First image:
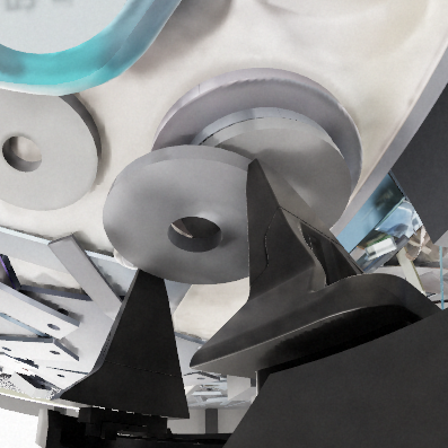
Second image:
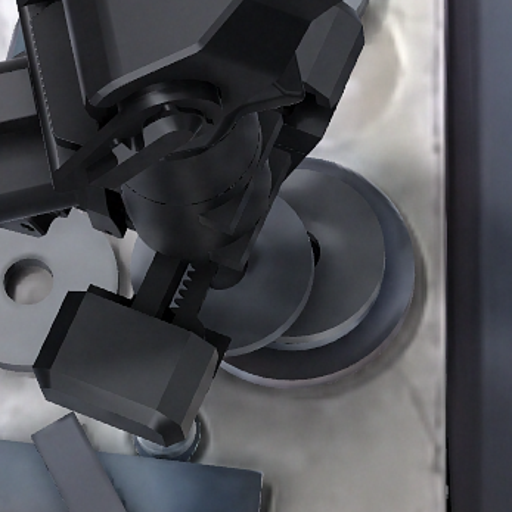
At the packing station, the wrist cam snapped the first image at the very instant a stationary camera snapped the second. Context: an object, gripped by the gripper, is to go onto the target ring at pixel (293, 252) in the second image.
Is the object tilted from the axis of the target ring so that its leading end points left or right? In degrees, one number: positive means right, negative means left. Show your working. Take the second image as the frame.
Leading end at [223, 271]
10 mm back along its center line: [220, 262]
If it were straight, that would be at [222, 262]
The difference has a component of 2.1 px left
At about 2.48 px/mm, that's 2.1 / 2.48 = 0.8 mm
Its rear end leans asin(0.8 / 10) = 5° that way, so its leading end points right
Answer: 5

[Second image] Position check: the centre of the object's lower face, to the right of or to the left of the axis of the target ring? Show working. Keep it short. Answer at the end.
Leading end at [223, 271], target ring at [293, 252]
Gap along the axis ≈ 5.2 mm
Pushed straight on, it lands at [224, 276]
Its miss has a component of 72.0 px left
Scale that way ≈ 2.46 px/mm
Offset = 72.0 / 2.46 = 29.3 mm
Answer: left

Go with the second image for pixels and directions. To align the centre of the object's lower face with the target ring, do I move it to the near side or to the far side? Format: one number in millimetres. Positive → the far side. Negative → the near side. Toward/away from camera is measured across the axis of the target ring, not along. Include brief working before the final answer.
The second image: leading end at [223, 271], target ring at [293, 252]
The first image: leading end at [196, 221], target ring at [267, 205]
Let g be the gap along the axis, d the offset away from the second image's camera, and s the offset to the right in the second image
s ≈ -29.3 mm
In the second image it looks -4.2 mm out along the axis: 0.38 g + 0.92 d + 0.02 s = -4.2
In the first image it looks 0.0 mm out along the axis: 0.72 g - 0.64 d + 0.26 s = 0.0
Solving: g = 5.2 mm, d = -6.1 mm
Answer: 6.1

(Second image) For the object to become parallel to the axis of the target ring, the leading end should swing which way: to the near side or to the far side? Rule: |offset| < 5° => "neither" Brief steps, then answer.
Leading end at [223, 271]
10 mm back along its center line: [220, 262]
If it were straight, that would be at [222, 262]
The difference has a component of 0.1 px to the near side
At about 2.29 px/mm, that's 0.1 / 2.29 = 0.0 mm
Its rear end leans asin(0.0 / 10) = 0° that way
Answer: neither
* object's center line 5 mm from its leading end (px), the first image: [195, 230]
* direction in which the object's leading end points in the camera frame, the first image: [0.08, -0.77, 0.63]
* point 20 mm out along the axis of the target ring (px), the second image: [291, 233]
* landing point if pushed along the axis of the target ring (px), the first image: [196, 212]
